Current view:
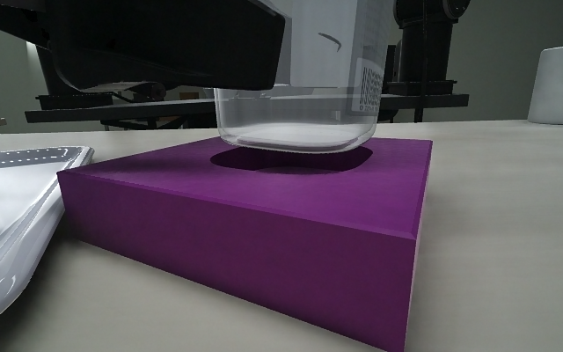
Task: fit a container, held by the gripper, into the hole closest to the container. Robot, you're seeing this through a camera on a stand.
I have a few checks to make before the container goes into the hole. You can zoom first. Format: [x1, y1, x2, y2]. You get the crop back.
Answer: [160, 0, 490, 330]
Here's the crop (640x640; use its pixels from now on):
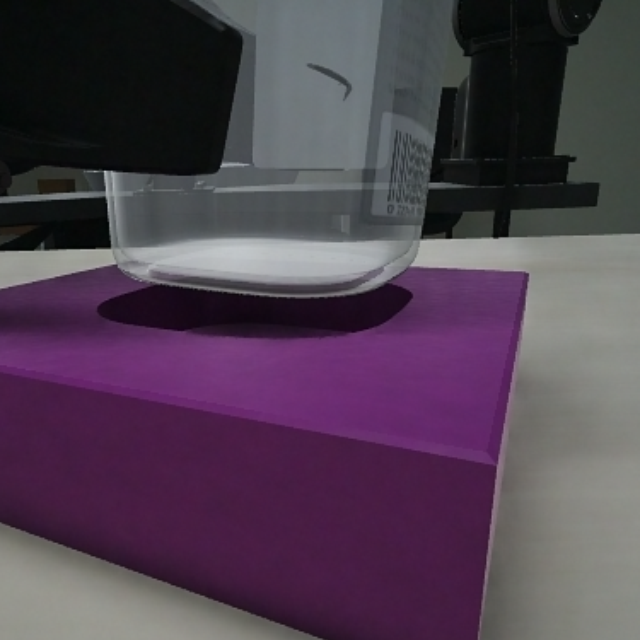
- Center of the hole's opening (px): (258, 297)
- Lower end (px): (268, 270)
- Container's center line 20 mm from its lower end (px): (270, 177)
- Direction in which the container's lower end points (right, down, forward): [-0.01, 0.96, 0.29]
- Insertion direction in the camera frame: [0.03, 0.96, 0.27]
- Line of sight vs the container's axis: 80°
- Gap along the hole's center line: 5.5 mm
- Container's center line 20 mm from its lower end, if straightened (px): (267, 177)
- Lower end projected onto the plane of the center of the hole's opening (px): (268, 294)
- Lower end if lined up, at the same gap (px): (257, 272)

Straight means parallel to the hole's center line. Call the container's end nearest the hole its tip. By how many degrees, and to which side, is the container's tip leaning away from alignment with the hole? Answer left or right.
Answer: 2 degrees, left

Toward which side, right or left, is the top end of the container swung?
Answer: right

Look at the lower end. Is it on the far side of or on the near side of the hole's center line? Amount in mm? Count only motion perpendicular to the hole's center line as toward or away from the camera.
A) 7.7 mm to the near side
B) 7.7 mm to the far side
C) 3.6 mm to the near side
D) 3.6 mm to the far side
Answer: D

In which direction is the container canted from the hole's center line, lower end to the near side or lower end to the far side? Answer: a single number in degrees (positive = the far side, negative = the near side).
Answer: 1

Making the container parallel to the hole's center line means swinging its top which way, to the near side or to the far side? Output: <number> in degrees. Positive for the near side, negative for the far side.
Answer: -1
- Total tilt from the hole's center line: 2°
